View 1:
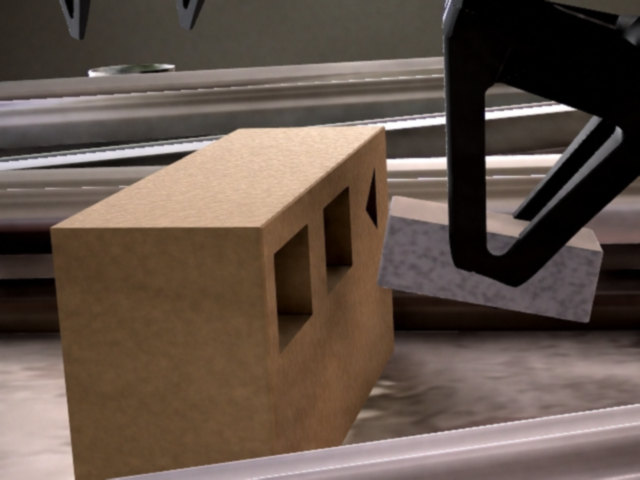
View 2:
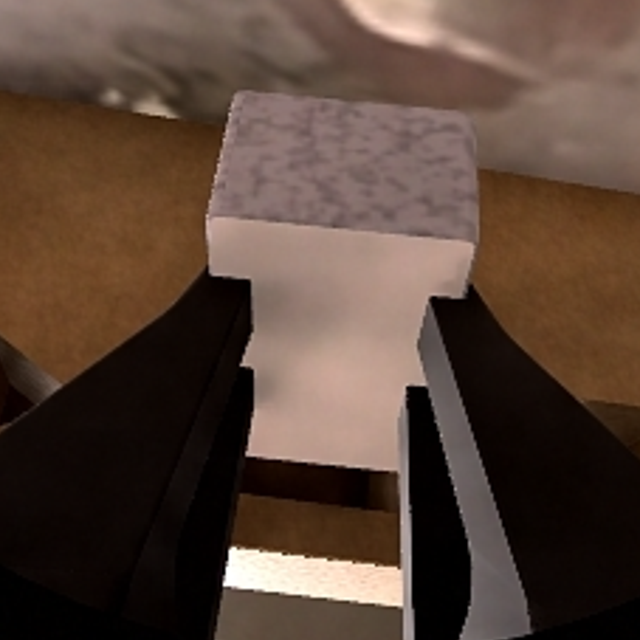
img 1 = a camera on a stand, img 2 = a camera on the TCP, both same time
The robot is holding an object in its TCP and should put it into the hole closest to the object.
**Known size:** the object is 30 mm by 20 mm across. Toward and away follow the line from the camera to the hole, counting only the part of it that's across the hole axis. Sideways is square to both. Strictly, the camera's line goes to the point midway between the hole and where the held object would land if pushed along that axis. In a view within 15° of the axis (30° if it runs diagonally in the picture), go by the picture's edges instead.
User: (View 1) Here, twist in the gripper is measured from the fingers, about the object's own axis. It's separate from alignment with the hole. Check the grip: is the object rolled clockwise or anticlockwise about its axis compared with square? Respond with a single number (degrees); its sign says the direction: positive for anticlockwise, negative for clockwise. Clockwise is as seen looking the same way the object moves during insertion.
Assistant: -1.3

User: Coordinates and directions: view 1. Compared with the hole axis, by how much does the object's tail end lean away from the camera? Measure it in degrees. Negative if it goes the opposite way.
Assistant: 9.9

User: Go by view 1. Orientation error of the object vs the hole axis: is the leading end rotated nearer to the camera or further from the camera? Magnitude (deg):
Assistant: Nearer, 9.9°

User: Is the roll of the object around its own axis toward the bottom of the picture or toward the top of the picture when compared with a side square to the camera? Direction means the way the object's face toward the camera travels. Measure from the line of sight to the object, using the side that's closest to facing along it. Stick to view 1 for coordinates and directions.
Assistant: Down

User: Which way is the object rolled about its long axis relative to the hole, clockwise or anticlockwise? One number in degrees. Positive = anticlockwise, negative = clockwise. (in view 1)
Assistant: -1.2

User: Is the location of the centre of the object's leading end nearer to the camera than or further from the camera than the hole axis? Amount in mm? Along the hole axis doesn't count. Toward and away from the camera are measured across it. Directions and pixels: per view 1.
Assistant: 0.0 mm

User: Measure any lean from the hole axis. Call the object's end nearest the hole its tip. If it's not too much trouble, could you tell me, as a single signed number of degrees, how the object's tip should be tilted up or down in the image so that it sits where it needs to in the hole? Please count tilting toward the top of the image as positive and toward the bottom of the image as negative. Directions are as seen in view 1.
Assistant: -9.9°
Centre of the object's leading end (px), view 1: (384, 239)
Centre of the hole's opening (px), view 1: (338, 238)
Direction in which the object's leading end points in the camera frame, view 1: [-0.98, -0.17, 0.06]
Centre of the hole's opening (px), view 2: (311, 428)
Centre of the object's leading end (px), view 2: (324, 406)
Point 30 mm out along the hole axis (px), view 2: (342, 375)
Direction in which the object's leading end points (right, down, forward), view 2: [-0.05, 0.68, 0.73]
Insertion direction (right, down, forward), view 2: [-0.16, 0.50, 0.85]
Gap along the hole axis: 13.2 mm
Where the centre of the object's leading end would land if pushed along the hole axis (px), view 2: (311, 427)
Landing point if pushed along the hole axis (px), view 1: (338, 239)
